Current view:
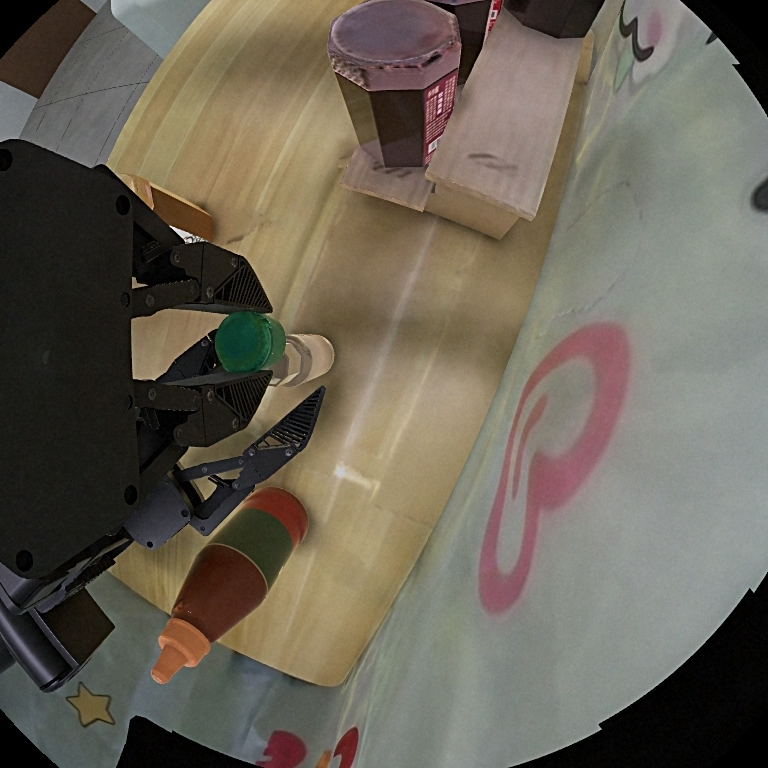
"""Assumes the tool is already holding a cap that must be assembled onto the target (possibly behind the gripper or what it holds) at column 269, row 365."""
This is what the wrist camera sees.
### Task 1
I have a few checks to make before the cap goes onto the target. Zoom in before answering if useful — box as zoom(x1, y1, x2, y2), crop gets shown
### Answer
zoom(190, 270, 360, 440)
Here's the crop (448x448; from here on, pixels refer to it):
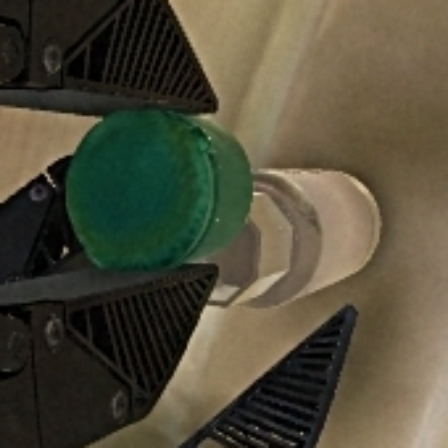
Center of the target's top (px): (208, 250)
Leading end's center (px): (187, 188)
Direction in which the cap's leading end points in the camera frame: [0.10, -0.13, 0.99]
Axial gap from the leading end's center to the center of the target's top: 5.4 mm
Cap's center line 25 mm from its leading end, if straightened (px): (135, 191)
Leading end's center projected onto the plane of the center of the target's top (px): (197, 188)
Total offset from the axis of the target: 14.9 mm
